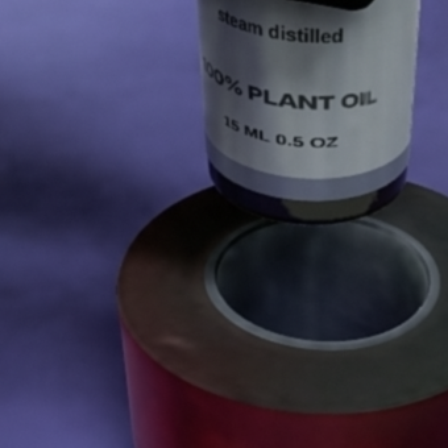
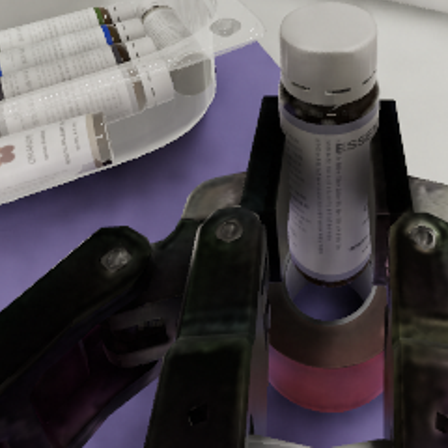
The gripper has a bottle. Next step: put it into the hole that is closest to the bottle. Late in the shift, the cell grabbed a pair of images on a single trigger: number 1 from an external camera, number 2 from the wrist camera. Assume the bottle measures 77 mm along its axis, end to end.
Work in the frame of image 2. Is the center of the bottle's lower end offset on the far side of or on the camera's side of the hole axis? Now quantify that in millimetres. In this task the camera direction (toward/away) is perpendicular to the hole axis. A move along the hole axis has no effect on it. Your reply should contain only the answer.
1.7 mm to the camera's side
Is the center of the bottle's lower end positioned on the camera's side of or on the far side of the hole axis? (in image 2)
camera's side
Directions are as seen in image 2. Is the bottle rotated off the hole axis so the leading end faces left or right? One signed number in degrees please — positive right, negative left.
0.8
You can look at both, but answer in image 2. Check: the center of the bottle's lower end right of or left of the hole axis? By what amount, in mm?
0.2 mm right
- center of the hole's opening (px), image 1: (322, 275)
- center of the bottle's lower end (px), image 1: (308, 176)
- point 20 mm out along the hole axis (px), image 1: (323, 135)
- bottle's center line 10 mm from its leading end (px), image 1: (309, 99)
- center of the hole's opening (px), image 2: (329, 274)
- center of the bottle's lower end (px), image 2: (330, 250)
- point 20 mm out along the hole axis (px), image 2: (329, 232)
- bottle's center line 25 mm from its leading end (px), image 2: (329, 190)
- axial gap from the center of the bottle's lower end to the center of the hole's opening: 14.5 mm
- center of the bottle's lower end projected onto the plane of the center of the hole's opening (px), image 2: (330, 280)
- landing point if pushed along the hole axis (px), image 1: (308, 275)
